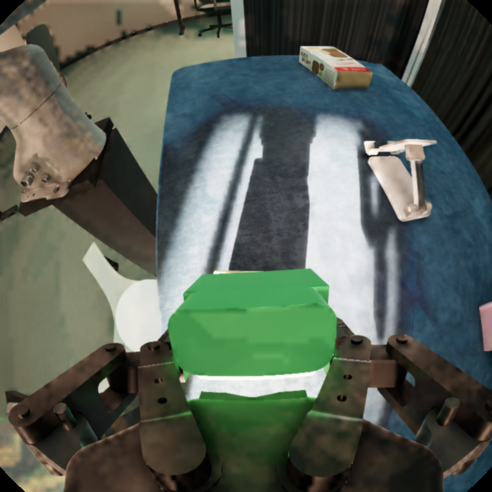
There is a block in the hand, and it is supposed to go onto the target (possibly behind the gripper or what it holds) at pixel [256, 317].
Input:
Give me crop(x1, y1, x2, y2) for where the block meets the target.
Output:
crop(170, 210, 350, 390)
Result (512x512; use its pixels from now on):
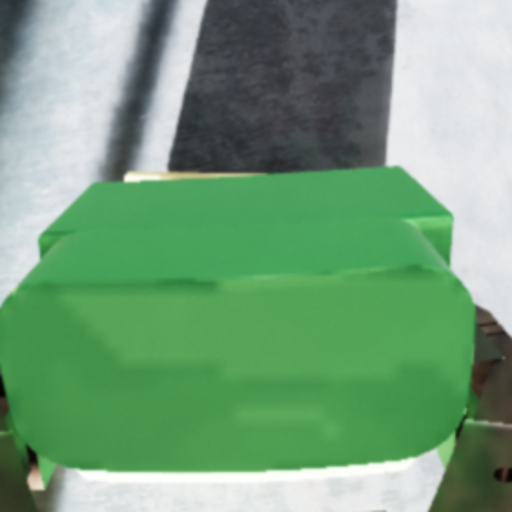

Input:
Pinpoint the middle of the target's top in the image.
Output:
(247, 306)

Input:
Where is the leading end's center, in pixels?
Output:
(246, 314)

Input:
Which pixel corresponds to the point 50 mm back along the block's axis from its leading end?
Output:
(243, 453)

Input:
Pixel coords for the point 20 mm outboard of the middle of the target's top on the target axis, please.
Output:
(248, 301)

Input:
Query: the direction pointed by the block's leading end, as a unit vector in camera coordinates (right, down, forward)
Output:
[0.05, -0.11, 0.99]

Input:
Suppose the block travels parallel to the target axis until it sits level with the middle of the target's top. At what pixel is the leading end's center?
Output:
(246, 318)

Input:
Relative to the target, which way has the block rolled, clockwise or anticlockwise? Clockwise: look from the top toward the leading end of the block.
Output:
anticlockwise

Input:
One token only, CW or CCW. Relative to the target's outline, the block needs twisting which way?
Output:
CW

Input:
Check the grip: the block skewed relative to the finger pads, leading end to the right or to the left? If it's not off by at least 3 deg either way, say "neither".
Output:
neither

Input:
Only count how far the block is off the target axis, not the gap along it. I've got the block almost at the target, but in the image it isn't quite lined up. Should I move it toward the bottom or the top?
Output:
top

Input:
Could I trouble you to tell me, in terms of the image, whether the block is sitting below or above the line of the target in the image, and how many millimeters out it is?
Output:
Below, 3.0 mm

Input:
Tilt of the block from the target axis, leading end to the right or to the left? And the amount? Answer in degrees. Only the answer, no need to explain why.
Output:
right, 1 deg

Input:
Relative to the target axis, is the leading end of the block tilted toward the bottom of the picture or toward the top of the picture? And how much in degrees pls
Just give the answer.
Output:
up, 28 deg

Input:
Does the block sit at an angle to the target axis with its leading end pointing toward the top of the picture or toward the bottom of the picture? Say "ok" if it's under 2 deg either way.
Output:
up
